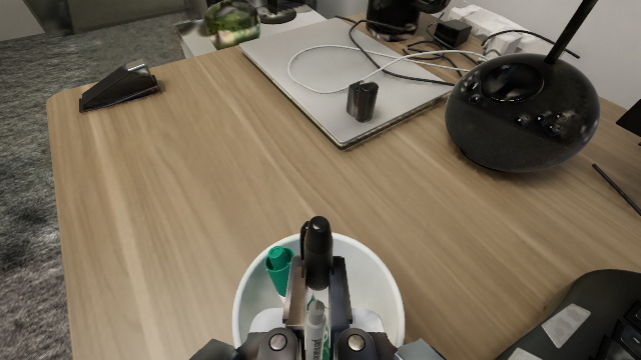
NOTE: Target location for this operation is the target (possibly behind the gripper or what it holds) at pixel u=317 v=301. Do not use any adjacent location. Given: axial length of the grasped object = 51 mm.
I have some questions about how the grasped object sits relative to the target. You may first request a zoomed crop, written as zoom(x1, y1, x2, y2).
zoom(260, 230, 370, 340)
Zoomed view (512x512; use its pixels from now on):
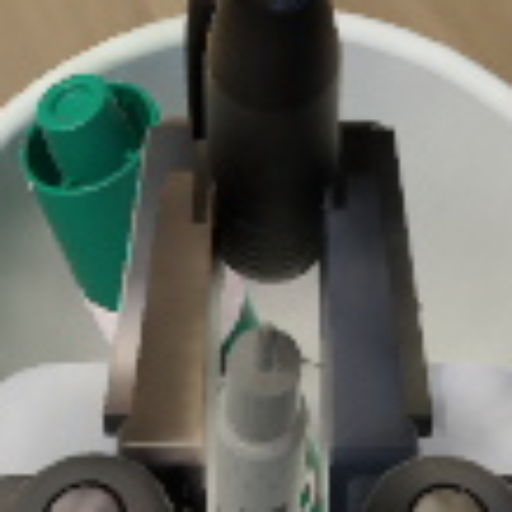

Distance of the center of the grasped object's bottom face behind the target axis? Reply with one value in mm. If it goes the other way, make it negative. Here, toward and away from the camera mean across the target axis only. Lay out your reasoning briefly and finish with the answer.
Leading end at (270, 222), target at (266, 331)
Gap along the axis ≈ 25.9 mm
Pushed straight on, it lands at (266, 303)
Its miss has a component of 28.3 px away from the viewer
Scale that way ≈ 8.93 px/mm
Offset = 28.3 / 8.93 = 3.2 mm
=> +3.2

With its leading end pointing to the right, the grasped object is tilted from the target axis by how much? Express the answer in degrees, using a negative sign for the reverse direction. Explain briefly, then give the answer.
Leading end at (270, 222)
30 mm back along its center line: (272, 90)
If it were straight, that would be at (277, 92)
The difference has a component of 5.0 px to the left
At about 11.96 px/mm, that's 5.0 / 11.96 = 0.4 mm
Its rear end leans asin(0.4 / 30) = 1° that way, so its leading end points to the right
=> +1
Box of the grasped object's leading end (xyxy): [210, 164, 331, 283]
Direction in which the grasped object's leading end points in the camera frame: [-0.01, 0.63, 0.77]
